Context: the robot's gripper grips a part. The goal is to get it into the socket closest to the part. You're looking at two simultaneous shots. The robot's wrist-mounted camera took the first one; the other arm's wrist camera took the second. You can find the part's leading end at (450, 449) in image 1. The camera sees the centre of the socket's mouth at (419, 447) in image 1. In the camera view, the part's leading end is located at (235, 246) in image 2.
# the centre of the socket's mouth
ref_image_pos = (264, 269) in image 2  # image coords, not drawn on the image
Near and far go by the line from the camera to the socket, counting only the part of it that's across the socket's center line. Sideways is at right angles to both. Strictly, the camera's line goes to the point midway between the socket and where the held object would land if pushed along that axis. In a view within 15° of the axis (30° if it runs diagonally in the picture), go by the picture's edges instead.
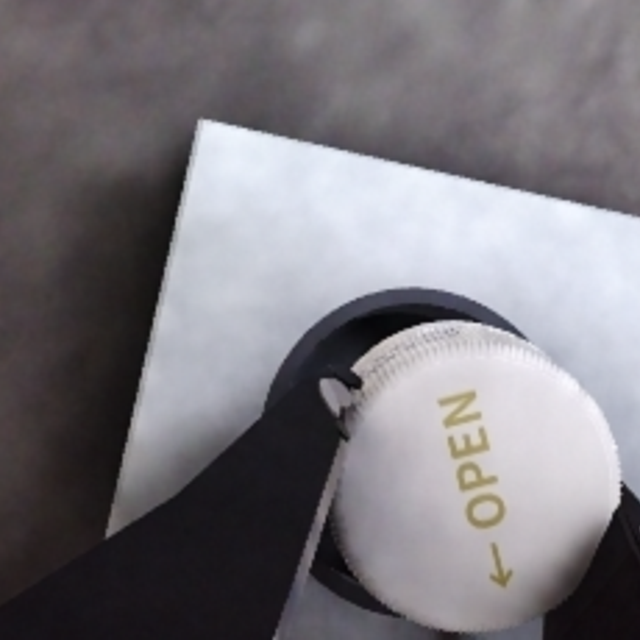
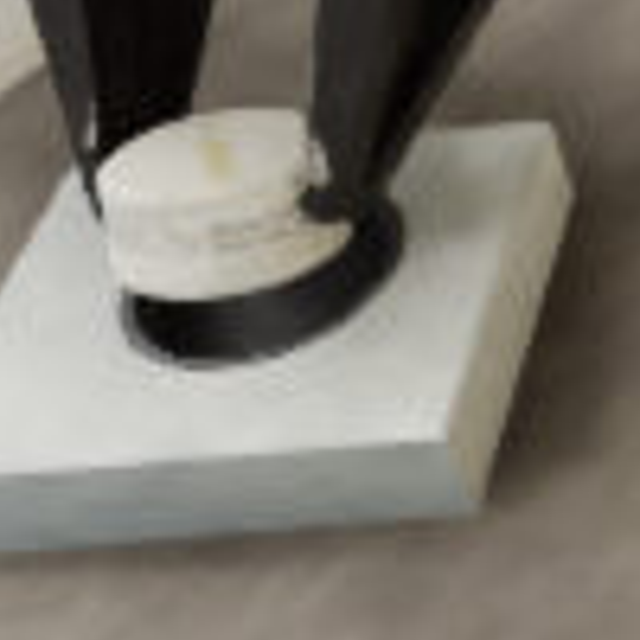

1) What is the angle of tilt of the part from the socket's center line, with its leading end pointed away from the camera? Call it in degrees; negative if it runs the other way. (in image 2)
-11
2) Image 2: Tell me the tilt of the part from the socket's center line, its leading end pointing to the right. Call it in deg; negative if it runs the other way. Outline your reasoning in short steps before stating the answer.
Leading end at (235, 246)
10 mm back along its center line: (224, 183)
If it were straight, that would be at (211, 195)
The difference has a component of 16.2 px to the right
At about 8.08 px/mm, that's 16.2 / 8.08 = 2.0 mm
Its rear end leans asin(2.0 / 10) = 12° that way, so its leading end points to the left
So: -12
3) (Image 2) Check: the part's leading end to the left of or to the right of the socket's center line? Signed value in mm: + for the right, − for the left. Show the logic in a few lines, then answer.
Leading end at (235, 246), socket at (264, 269)
Gap along the axis ≈ 5.1 mm
Pushed straight in, it lands at (247, 272)
Its miss has a component of 16.6 px to the left
Scale that way ≈ 7.87 px/mm
Offset = 16.6 / 7.87 = 2.1 mm
So: -2.1
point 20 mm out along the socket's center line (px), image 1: (471, 450)
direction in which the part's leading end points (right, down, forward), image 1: [-0.04, -0.06, 1.00]
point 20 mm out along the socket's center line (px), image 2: (217, 166)
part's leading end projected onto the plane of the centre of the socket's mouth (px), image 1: (438, 448)
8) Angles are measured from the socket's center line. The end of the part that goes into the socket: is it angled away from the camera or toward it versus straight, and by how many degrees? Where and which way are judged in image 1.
Away from the camera, 6°
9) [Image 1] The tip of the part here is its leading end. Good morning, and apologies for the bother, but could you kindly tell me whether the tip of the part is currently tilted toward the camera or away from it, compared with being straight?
Away
